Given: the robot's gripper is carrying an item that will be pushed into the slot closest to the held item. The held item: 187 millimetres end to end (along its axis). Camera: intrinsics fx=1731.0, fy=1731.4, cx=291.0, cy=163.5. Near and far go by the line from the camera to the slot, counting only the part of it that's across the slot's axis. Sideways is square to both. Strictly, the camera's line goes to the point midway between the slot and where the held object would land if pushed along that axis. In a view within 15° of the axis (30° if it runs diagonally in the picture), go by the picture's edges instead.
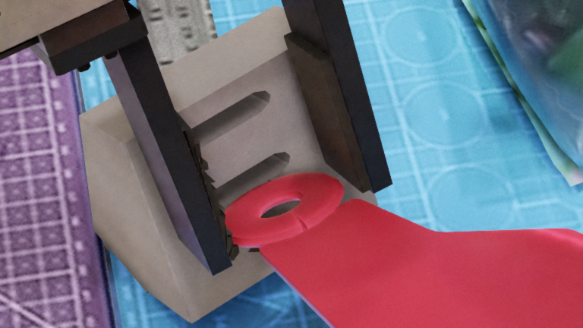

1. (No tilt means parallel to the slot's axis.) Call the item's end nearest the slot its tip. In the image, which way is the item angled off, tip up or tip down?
Tip down
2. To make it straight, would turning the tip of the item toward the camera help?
Yes
